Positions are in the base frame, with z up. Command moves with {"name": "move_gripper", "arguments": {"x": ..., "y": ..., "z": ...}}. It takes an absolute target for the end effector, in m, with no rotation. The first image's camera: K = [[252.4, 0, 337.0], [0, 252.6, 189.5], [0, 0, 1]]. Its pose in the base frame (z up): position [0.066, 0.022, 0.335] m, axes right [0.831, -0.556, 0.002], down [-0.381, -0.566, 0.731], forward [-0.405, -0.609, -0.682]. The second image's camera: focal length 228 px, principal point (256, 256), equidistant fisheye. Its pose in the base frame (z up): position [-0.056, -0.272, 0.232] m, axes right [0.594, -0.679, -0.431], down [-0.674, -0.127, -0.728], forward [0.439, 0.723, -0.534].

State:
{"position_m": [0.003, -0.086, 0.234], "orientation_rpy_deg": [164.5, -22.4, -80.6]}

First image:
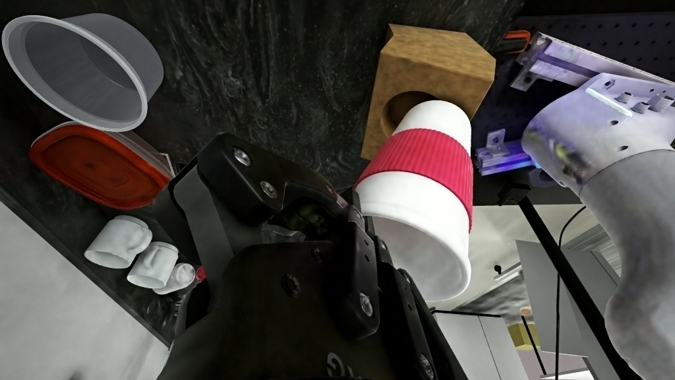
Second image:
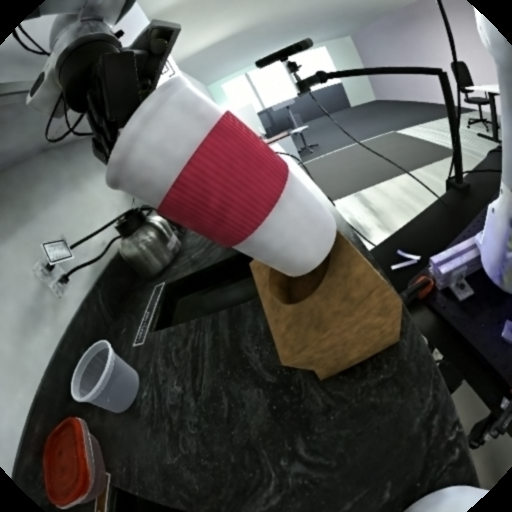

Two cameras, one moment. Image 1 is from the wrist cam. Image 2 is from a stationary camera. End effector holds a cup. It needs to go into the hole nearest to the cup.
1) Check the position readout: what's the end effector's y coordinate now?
-0.086
